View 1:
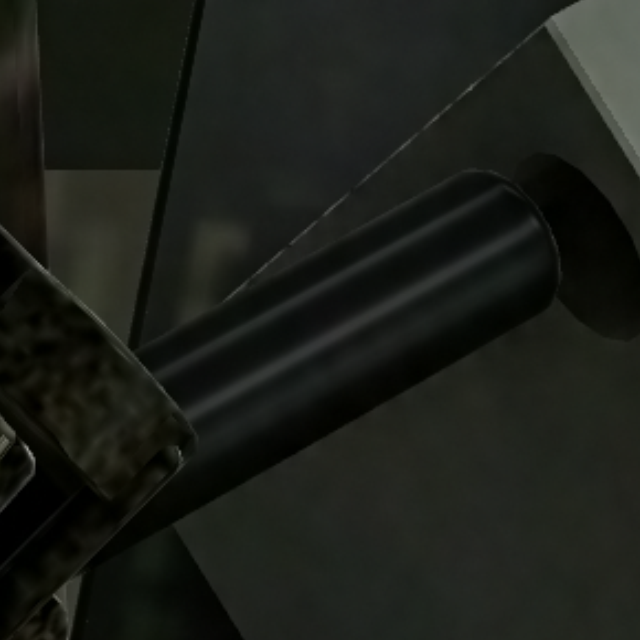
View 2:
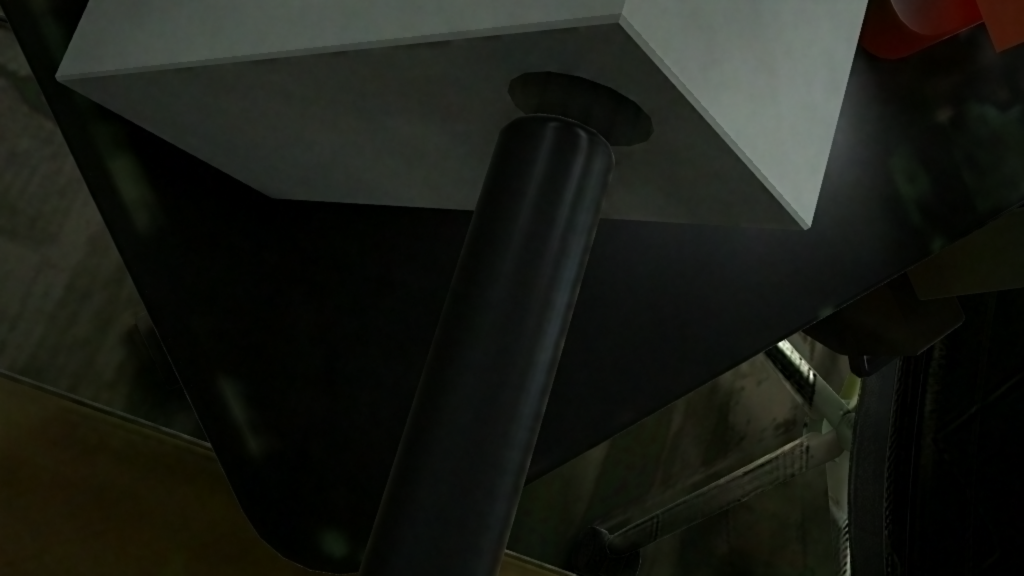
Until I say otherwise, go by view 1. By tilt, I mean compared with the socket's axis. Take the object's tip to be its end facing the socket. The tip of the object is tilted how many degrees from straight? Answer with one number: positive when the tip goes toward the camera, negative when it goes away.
-2°

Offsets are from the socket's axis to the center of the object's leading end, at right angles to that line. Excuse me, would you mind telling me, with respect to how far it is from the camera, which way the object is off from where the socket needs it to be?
Too near the camera

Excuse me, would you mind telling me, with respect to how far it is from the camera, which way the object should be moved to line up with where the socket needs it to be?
Farther from the camera

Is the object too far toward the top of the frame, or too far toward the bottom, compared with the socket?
Too far toward the top

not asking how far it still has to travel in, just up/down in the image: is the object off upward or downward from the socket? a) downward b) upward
b

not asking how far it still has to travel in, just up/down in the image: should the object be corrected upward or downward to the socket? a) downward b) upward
a
